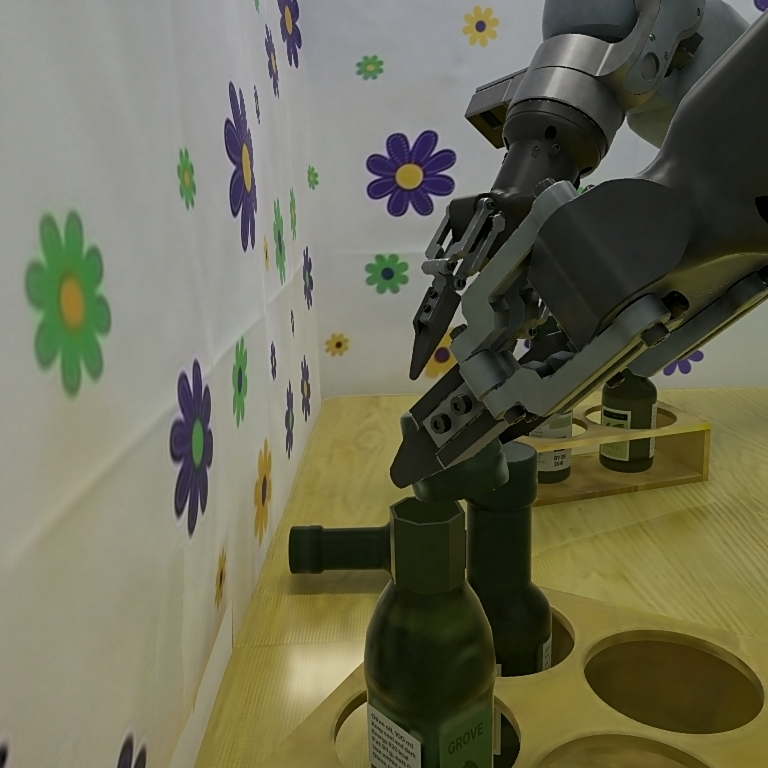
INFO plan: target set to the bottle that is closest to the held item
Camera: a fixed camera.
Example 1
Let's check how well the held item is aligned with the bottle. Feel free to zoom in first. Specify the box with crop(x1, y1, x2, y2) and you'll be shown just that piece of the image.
crop(370, 370, 650, 650)
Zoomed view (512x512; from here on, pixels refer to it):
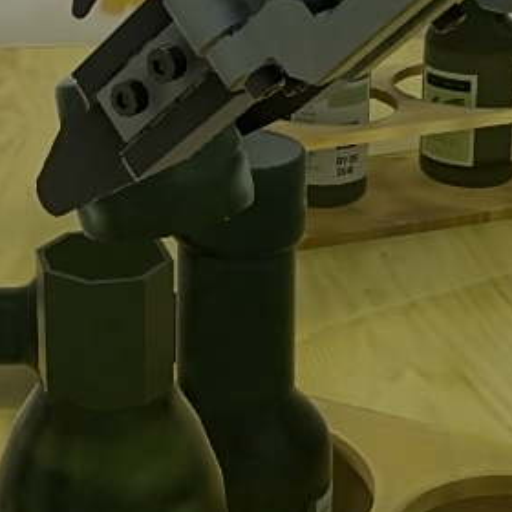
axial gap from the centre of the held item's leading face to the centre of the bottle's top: 10.8 mm
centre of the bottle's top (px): [103, 254]
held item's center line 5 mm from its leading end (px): [163, 193]

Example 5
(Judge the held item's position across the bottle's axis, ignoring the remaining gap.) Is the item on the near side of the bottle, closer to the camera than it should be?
Yes
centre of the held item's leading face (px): [169, 220]
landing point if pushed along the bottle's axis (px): [169, 276]

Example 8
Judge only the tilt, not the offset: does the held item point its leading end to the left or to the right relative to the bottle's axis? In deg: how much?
right, 12 deg

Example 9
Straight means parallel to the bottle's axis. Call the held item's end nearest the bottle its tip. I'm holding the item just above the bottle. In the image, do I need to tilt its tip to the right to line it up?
No
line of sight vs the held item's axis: 78 deg
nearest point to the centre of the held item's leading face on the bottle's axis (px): [102, 201]
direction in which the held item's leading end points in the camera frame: [0.22, 0.97, 0.06]

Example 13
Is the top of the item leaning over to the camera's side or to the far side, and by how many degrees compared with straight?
To the far side, 10 degrees.
